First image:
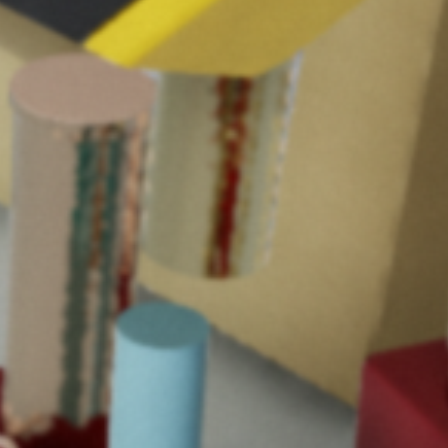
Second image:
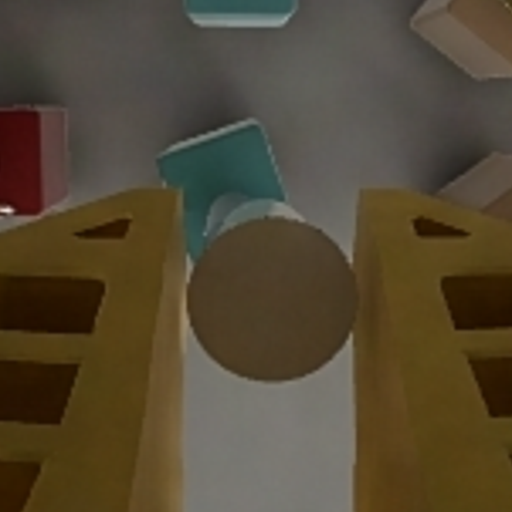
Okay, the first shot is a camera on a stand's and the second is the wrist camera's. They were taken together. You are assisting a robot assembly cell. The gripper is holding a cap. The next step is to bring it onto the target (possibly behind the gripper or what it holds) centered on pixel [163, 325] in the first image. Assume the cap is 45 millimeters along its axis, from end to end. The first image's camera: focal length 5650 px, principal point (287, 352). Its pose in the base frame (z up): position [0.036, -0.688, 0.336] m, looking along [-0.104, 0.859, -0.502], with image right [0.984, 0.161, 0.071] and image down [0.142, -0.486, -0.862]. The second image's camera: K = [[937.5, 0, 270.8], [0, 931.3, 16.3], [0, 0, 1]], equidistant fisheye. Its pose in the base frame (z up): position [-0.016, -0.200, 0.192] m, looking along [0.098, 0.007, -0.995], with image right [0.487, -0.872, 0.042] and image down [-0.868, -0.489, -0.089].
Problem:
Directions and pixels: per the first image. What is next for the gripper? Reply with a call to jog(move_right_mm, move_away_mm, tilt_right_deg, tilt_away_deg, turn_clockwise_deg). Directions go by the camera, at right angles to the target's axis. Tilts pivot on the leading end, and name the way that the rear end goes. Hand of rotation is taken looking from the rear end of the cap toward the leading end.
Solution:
jog(-3.5, 2.8, -2, -2, 0)
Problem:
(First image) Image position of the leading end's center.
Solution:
(205, 249)
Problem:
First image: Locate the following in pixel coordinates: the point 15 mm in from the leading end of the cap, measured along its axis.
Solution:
(221, 110)
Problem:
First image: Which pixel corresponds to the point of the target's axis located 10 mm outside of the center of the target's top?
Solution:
(169, 237)
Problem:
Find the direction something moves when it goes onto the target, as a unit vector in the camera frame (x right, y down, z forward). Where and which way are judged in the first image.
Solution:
[-0.07, 0.86, 0.50]
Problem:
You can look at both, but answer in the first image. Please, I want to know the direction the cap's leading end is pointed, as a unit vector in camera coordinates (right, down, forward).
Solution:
[-0.11, 0.88, 0.47]
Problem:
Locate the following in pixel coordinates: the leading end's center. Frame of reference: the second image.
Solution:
(264, 245)
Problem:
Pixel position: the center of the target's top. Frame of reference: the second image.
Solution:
(234, 250)
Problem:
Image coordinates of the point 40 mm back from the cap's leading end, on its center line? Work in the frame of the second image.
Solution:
(271, 292)
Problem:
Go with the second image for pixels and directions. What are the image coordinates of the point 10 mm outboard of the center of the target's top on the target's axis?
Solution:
(234, 262)
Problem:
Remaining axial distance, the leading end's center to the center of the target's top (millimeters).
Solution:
10.5 mm
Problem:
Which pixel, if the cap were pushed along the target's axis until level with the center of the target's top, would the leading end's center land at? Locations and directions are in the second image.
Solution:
(261, 234)
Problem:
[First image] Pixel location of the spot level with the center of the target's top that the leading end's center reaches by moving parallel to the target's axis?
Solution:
(198, 342)
